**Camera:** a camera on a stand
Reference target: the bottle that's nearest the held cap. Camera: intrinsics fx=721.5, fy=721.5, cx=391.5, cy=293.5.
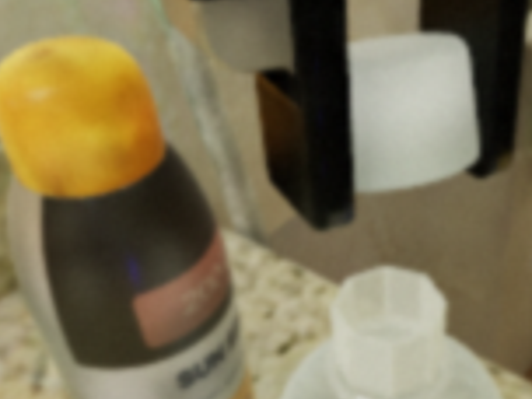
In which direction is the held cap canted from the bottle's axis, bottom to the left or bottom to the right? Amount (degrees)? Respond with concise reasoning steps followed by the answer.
Bottom at (395, 162)
10 mm back along its center line: (387, 104)
If it were straight, that would be at (395, 110)
The difference has a component of 7.6 px to the left
At about 6.08 px/mm, that's 7.6 / 6.08 = 1.2 mm
Its rear end leans asin(1.2 / 10) = 7° that way, so its bottom points to the right
Answer: 7° right

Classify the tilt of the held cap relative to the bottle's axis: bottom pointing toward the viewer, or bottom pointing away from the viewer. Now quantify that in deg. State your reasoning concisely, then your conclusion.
If it were straight, the held cap would be seen about 57° from end-on
It's seen about 74° from end-on
Its rear end leans 74 - 57 = 17° away from the viewer, so its bottom points toward the viewer
Answer: 17° toward

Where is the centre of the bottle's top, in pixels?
(387, 303)

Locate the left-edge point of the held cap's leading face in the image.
(312, 174)

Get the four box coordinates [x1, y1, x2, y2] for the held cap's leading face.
[313, 138, 479, 192]

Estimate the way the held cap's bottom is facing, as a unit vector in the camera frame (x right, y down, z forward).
[0.14, 0.88, 0.45]

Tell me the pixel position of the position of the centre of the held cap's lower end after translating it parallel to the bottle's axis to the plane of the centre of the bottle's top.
(397, 302)

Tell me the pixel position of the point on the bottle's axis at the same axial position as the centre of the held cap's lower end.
(384, 164)
